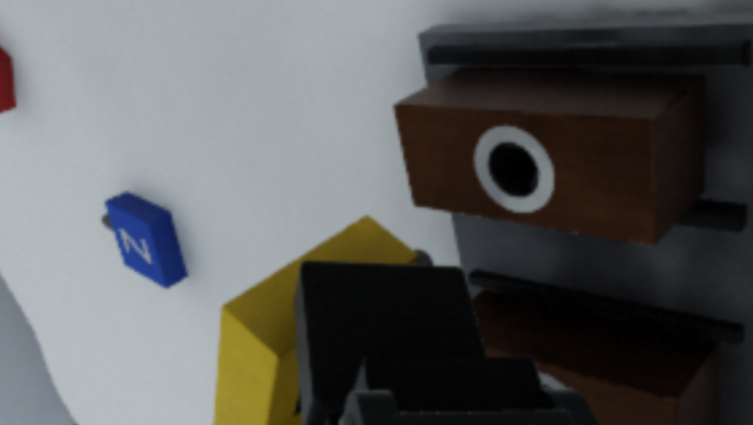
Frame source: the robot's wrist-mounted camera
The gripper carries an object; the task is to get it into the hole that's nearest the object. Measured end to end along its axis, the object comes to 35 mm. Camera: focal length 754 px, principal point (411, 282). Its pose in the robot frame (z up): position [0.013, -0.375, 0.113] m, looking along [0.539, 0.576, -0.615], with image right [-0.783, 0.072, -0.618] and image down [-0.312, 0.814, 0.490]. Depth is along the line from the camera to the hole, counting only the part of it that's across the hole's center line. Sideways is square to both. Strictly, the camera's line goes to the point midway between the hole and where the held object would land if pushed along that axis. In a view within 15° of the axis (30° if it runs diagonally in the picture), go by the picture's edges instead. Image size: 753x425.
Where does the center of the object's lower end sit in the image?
(423, 261)

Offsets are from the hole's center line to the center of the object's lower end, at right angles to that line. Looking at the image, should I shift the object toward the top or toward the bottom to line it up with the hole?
Shift it toward the top of the image.

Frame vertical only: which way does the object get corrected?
Toward the top

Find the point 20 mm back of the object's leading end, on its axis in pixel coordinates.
(328, 331)

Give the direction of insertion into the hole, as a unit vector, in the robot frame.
[0.00, 0.00, -1.00]

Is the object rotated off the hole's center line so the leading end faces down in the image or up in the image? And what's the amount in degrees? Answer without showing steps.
1° down

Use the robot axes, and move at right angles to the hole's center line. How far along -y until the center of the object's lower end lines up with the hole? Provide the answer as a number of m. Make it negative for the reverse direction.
0.0090

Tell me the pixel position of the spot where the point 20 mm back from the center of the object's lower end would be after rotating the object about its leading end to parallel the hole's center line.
(330, 334)

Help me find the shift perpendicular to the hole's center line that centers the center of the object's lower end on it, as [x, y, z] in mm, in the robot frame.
[-5.1, -9.0, 0.0]

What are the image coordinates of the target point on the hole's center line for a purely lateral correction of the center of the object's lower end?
(448, 218)

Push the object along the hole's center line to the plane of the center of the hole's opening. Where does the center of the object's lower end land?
(485, 213)

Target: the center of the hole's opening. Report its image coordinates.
(513, 170)

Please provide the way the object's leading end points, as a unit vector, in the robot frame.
[-0.01, 0.01, -1.00]

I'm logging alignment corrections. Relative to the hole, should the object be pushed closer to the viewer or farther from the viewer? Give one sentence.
It should be pushed closer to the viewer.

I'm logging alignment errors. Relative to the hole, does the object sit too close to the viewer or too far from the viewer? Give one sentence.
It sits too far from the viewer.

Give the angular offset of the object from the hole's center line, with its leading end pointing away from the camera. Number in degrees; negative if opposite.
0
